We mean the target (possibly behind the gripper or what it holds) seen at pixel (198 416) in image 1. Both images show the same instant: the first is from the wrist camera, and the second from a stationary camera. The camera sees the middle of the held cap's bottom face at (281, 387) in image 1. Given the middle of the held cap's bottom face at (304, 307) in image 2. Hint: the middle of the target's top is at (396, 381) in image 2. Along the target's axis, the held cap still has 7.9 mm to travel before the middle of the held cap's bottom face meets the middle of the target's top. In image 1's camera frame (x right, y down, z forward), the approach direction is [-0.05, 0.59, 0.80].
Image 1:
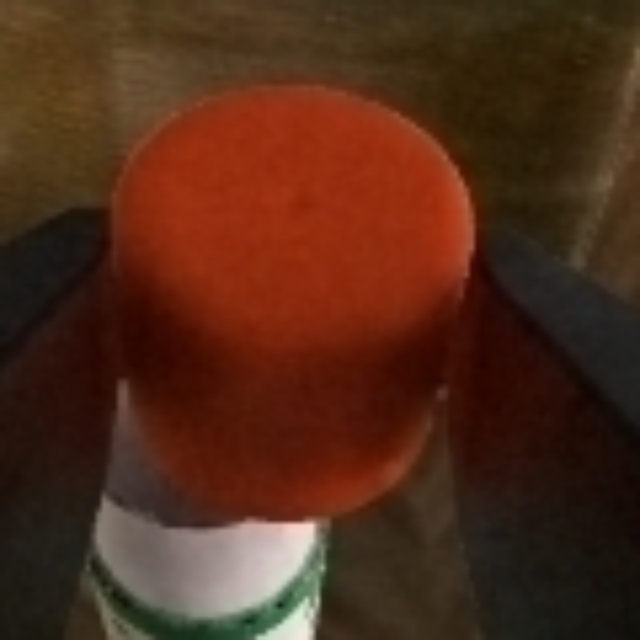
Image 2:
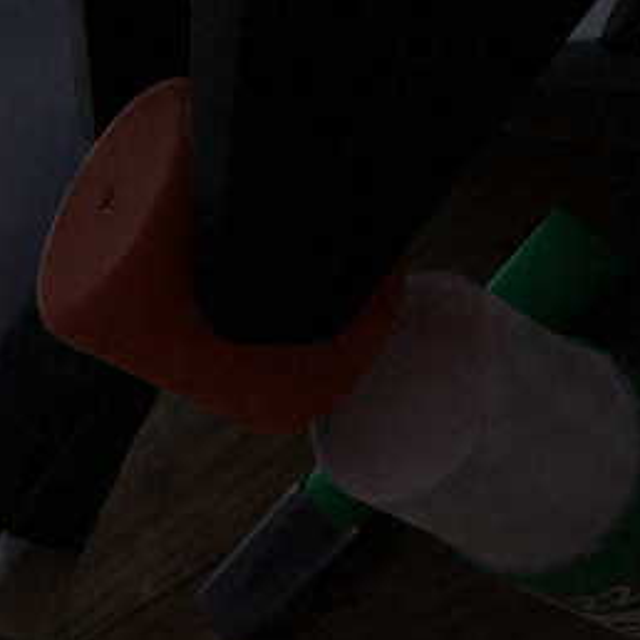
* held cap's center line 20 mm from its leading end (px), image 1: (291, 230)
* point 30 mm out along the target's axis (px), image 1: (187, 189)
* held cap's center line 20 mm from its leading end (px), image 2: (137, 216)
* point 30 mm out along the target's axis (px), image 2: (136, 239)
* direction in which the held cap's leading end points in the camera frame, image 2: [0.82, 0.43, 0.39]
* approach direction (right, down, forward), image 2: [0.81, 0.43, 0.40]
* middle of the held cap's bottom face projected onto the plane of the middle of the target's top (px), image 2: (361, 339)
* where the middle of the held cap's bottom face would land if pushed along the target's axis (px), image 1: (278, 436)

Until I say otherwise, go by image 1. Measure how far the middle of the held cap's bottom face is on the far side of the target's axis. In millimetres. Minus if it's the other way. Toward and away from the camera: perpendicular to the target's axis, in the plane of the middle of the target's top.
-2.1

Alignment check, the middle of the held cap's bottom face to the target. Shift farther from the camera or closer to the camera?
farther

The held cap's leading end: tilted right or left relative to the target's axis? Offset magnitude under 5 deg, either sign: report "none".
none
